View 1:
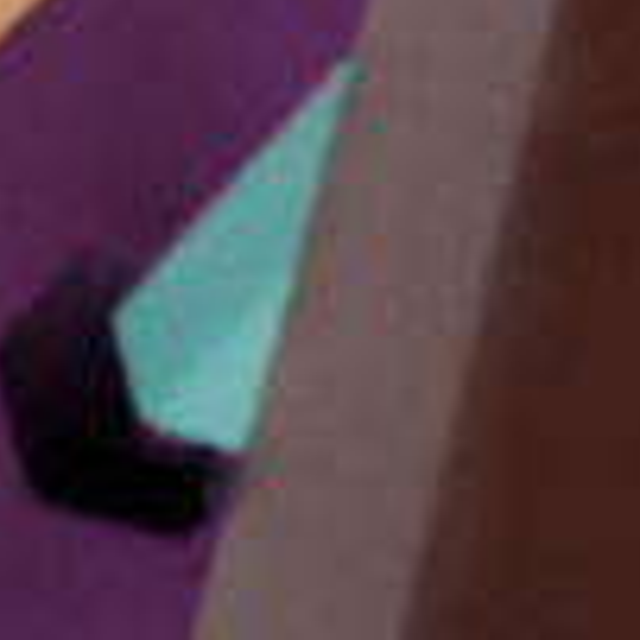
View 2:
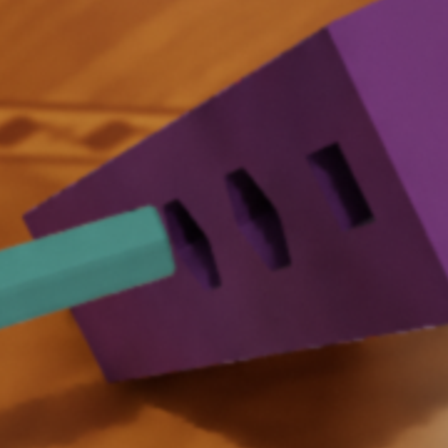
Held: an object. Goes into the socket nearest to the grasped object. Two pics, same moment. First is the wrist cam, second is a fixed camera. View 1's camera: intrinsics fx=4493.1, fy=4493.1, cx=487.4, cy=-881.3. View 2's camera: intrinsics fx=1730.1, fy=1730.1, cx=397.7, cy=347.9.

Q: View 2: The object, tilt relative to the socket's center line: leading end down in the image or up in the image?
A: Down
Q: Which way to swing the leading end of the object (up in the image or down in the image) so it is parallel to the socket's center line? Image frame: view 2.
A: Up
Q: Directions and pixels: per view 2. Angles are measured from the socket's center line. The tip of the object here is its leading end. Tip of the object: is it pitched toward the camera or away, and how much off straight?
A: Toward, 9°
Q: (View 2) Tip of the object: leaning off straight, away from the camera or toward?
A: Toward
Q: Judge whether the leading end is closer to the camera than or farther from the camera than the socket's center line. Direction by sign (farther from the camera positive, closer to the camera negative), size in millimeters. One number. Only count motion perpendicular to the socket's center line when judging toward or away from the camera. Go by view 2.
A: 0
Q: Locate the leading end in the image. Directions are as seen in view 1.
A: [208, 352]
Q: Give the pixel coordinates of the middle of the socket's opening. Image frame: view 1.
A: [139, 389]
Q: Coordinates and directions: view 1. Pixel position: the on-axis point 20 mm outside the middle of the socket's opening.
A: [174, 237]
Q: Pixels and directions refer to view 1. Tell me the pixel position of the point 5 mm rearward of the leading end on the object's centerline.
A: [246, 313]
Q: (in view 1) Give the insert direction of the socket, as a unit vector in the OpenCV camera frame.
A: [-0.14, 0.54, 0.83]
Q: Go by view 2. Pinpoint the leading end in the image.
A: [163, 239]
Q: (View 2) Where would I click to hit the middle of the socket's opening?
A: [257, 220]
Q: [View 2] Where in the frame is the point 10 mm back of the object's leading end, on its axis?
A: [74, 266]
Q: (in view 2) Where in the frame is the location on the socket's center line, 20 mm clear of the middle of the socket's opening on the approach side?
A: [102, 299]
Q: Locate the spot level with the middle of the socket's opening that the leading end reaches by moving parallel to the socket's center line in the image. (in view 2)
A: [245, 198]
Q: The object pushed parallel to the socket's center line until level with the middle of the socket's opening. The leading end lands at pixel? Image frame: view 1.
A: [188, 429]
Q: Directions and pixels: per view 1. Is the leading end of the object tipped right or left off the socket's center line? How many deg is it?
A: Left, 13 degrees
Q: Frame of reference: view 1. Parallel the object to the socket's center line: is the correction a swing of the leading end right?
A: Yes
